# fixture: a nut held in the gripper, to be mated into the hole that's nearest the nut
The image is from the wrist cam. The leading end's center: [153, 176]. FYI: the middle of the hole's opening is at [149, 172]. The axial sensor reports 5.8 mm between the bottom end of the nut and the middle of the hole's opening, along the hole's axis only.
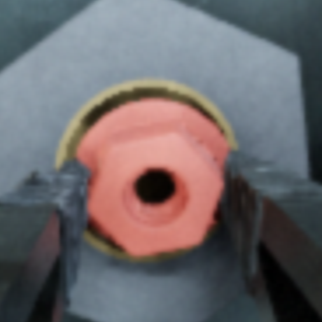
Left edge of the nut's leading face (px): [73, 174]
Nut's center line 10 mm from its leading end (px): [155, 193]
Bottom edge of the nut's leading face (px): [153, 249]
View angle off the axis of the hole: 13°
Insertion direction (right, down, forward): [-0.11, -0.01, 0.99]
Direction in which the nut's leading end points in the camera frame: [0.01, -0.16, 0.99]
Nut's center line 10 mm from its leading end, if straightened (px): [160, 185]
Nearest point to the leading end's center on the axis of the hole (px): [152, 177]
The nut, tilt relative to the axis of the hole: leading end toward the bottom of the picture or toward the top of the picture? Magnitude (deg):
9° up
